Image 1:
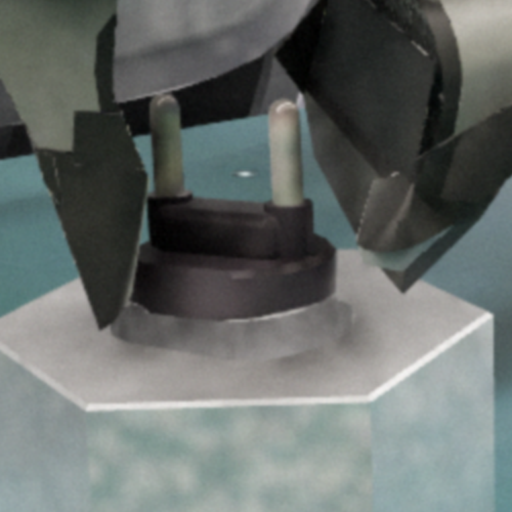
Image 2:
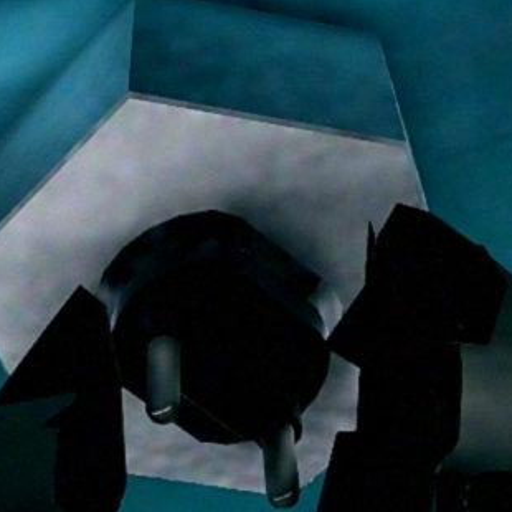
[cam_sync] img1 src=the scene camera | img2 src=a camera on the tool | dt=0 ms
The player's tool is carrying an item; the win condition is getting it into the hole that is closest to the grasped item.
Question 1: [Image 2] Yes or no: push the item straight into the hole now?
No. Swing the item's tail end 4.5° away from the viewer, pivoting on its leading end. Then guide it straight in.
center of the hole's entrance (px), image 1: (232, 319)
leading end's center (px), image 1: (233, 297)
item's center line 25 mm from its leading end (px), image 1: (223, 118)
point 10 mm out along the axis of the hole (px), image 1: (229, 250)
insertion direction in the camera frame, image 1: [0.04, 0.95, 0.32]
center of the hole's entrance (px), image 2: (217, 315)
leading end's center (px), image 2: (219, 330)
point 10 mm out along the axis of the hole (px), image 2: (218, 361)
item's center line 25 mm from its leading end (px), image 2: (223, 445)
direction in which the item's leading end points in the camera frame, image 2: [-0.03, -0.45, 0.89]
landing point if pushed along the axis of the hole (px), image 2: (218, 315)
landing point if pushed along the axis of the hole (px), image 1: (234, 319)
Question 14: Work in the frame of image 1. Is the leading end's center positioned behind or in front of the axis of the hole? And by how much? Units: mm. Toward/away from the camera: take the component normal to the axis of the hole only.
0.0 mm
